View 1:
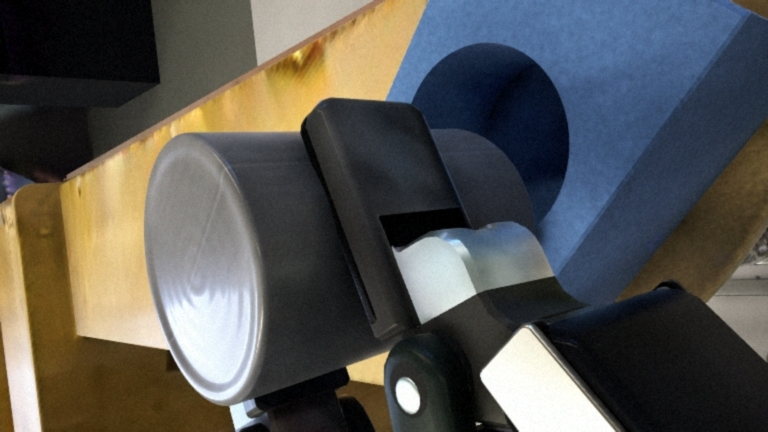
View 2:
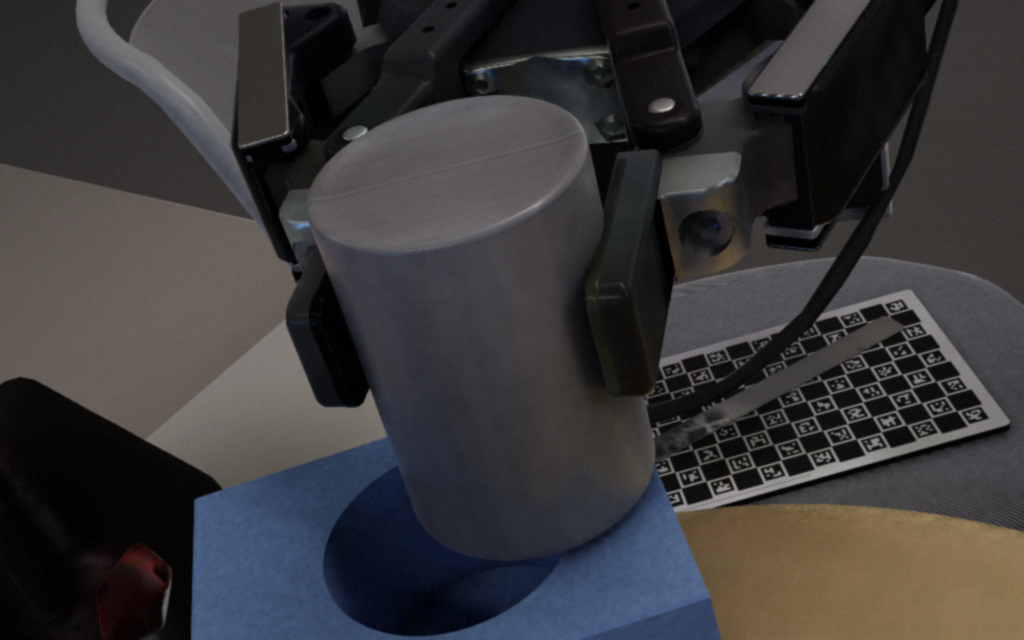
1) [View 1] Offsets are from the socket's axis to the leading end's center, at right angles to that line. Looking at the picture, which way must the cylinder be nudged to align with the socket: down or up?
Up
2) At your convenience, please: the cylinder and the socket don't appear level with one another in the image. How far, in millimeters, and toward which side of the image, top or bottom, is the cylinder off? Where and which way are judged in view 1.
Toward the bottom, 17.0 mm
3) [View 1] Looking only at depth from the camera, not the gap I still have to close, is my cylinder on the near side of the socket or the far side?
It's on the far side.
